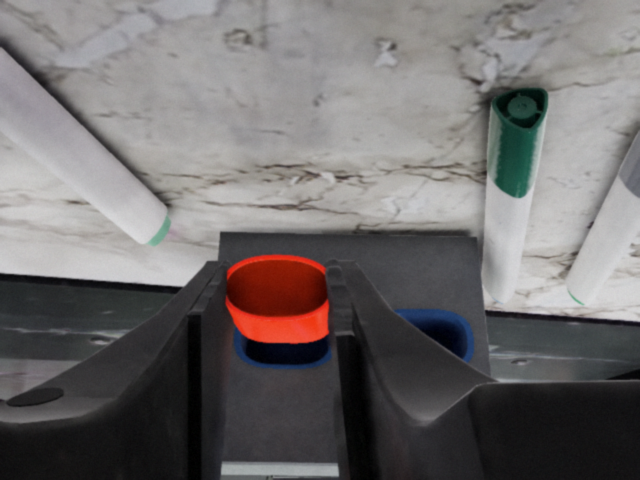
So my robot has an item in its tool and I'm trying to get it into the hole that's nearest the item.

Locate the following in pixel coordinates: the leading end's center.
(285, 312)

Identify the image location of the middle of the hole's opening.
(285, 336)

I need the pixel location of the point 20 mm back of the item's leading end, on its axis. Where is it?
(280, 297)

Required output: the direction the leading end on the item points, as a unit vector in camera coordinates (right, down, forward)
[0.00, 0.30, 0.96]

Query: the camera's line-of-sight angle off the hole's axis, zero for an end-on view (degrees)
16

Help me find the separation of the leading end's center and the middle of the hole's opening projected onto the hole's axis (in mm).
25

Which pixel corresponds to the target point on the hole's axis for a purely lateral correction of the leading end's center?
(283, 312)

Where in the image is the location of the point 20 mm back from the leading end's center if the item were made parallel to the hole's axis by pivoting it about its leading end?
(282, 286)

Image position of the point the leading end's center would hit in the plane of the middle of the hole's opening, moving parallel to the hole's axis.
(287, 337)

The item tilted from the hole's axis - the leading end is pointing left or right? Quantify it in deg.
2 degrees right

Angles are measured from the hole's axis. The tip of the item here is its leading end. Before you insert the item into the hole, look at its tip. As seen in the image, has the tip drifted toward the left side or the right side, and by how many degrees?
The right side, 2 degrees

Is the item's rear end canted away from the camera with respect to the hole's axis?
No
